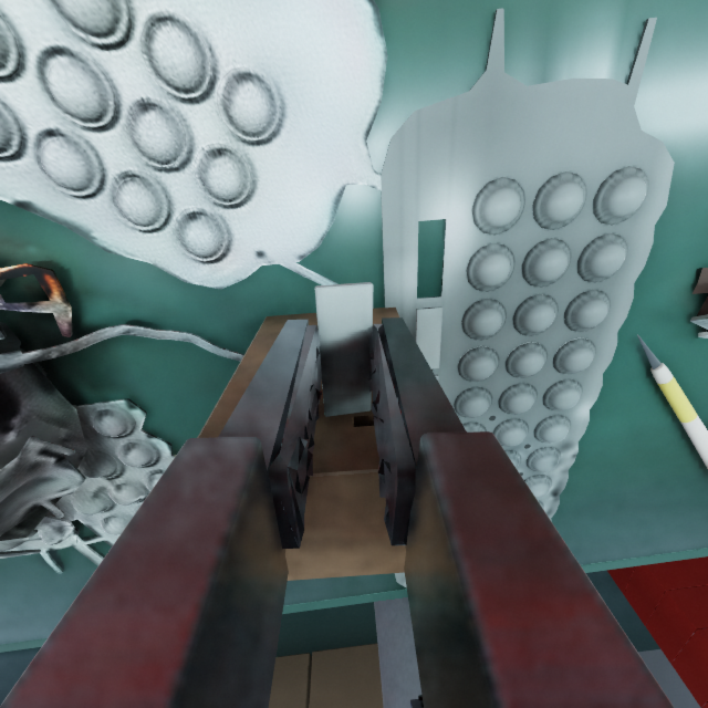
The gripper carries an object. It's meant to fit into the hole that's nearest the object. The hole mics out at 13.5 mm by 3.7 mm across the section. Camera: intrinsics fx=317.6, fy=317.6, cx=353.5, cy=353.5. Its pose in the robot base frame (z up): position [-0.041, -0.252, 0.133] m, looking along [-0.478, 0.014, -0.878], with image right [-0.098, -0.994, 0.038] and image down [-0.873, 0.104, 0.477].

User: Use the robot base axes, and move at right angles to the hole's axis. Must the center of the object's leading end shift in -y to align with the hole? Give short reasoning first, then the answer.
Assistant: Move right ≈ 7.7 mm, along [-0.03, -1.00, 0.02]
Move away from the camera ≈ -3.1 mm, along [0.00, -0.02, -1.00]
y: 7.7 × -1.0 + -3.1 × -0.02 = -7.6 mm
Answer: yes

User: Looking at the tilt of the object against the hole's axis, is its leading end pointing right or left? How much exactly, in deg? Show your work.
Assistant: Leading end at (347, 412)
30 mm back along its center line: (344, 294)
If it were straight, that would be at (336, 294)
The difference has a component of 8.2 px right
At about 5.03 px/mm, that's 8.2 / 5.03 = 1.6 mm
Its rear end leans asin(1.6 / 30) = 3° that way, so its leading end points left
Answer: left, 3°

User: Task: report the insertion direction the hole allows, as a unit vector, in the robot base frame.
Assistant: [-1.00, 0.03, 0.00]

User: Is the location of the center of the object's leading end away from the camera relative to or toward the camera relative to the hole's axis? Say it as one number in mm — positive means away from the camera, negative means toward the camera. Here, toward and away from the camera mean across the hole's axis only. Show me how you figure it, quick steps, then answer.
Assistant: Leading end at (347, 412), hole at (380, 419)
Gap along the axis ≈ 0.3 mm
Pushed straight in, it lands at (347, 413)
Its miss has a component of 8.4 px away from the camera
Scale that way ≈ 2.71 px/mm
Offset = 8.4 / 2.71 = 3.1 mm
Answer: +3.1

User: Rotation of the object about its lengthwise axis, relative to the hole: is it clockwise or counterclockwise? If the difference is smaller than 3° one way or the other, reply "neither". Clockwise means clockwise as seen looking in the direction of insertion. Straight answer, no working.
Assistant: counterclockwise

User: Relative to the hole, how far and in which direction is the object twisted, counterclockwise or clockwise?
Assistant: It's twisted 9° counterclockwise.

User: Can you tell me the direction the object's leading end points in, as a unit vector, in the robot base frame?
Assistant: [-1.00, 0.08, -0.02]

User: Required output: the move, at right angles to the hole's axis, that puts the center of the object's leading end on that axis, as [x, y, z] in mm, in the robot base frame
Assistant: [-0.2, -7.7, 3.3]

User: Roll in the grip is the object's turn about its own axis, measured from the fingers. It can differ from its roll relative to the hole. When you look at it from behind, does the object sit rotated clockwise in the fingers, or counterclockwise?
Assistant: counterclockwise

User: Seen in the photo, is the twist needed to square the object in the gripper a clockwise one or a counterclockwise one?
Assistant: It's a clockwise twist.

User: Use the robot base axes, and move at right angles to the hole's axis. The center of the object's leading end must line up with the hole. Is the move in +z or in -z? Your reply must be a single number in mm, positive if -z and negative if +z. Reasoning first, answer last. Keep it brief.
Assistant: Move right ≈ 7.7 mm, along [-0.03, -1.00, 0.02]
Move away from the camera ≈ -3.1 mm, along [0.00, -0.02, -1.00]
z: 7.7 × 0.02 + -3.1 × -1.0 = 3.3 mm
Answer: -3.3

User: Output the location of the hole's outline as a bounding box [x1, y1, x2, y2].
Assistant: [351, 412, 410, 427]

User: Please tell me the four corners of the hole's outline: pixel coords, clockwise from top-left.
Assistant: (351, 416), (407, 412), (410, 422), (352, 427)

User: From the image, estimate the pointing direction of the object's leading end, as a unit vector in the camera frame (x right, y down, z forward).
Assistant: [0.01, 0.87, 0.50]
